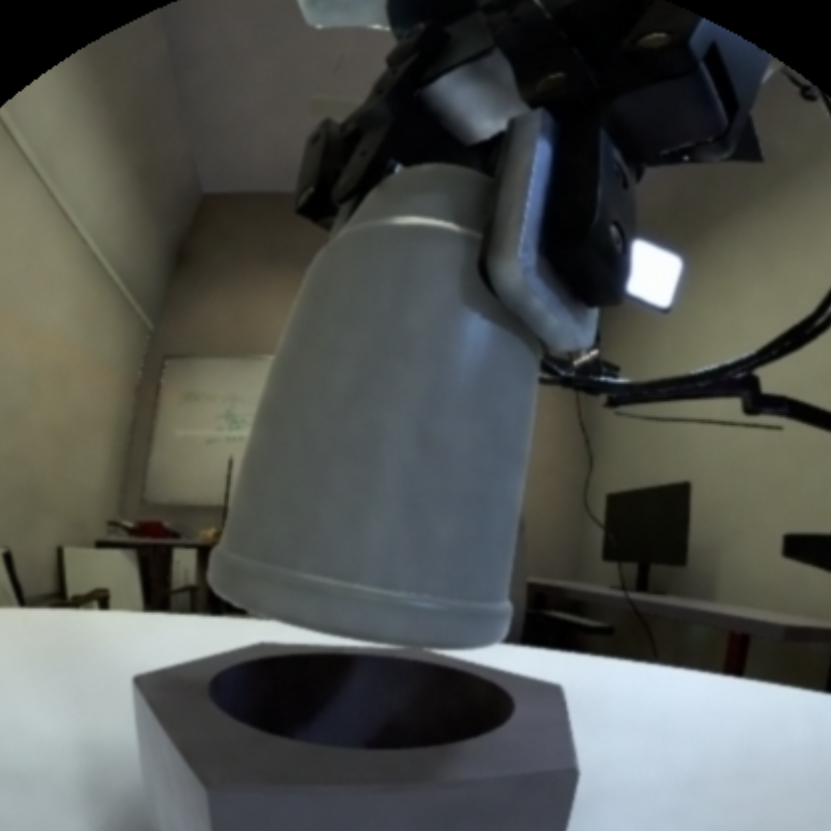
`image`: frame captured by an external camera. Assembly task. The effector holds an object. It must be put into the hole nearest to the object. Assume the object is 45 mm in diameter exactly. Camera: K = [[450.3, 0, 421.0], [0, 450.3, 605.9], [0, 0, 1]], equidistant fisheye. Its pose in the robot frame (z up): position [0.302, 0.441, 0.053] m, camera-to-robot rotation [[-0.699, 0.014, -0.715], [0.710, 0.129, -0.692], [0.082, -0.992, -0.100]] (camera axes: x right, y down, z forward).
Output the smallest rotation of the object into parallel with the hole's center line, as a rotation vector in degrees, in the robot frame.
[7, 3, 0]

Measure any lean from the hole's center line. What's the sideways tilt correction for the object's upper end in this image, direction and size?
Left, 7°

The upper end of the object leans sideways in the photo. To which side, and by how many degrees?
Right, 7°

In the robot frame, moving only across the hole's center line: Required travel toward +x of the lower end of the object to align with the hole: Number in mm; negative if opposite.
-3.7

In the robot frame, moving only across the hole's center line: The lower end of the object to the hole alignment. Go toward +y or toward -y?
-y

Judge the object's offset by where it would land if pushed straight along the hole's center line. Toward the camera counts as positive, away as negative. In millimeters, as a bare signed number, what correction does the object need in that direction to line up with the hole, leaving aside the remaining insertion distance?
-4.0

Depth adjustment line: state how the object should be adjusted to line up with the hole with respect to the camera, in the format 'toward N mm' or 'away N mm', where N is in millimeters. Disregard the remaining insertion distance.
away 4.0 mm

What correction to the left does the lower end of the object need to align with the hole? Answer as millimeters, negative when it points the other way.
-1.5

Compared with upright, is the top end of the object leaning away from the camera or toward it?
toward

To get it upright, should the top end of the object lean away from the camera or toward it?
away
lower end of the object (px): (357, 606)
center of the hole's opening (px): (362, 686)
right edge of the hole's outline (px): (507, 692)
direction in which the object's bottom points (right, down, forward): [-0.20, 0.97, 0.14]
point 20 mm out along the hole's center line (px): (370, 563)
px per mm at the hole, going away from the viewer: 1.7
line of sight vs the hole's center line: 74°
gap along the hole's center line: 13.5 mm
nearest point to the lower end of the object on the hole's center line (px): (367, 604)
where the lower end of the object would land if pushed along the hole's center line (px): (352, 693)
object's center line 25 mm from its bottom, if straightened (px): (371, 441)
